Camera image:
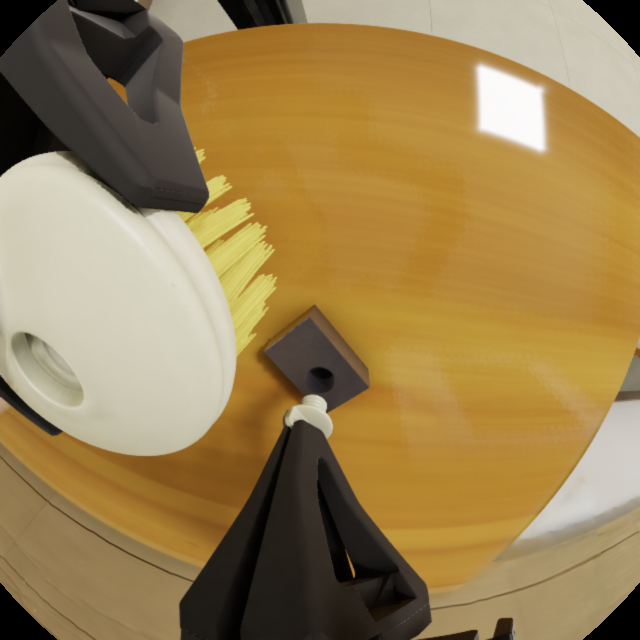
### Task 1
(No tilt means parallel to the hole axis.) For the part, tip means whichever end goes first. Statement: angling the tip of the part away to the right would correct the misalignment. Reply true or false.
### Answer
false

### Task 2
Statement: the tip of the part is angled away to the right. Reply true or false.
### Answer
true

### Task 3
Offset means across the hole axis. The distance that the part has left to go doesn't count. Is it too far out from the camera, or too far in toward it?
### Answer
Too far out from the camera, 2 mm.

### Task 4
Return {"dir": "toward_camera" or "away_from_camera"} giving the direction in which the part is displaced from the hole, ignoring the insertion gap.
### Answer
{"dir": "away_from_camera"}

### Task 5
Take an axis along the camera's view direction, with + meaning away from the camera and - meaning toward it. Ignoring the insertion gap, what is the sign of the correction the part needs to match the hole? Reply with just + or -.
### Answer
-
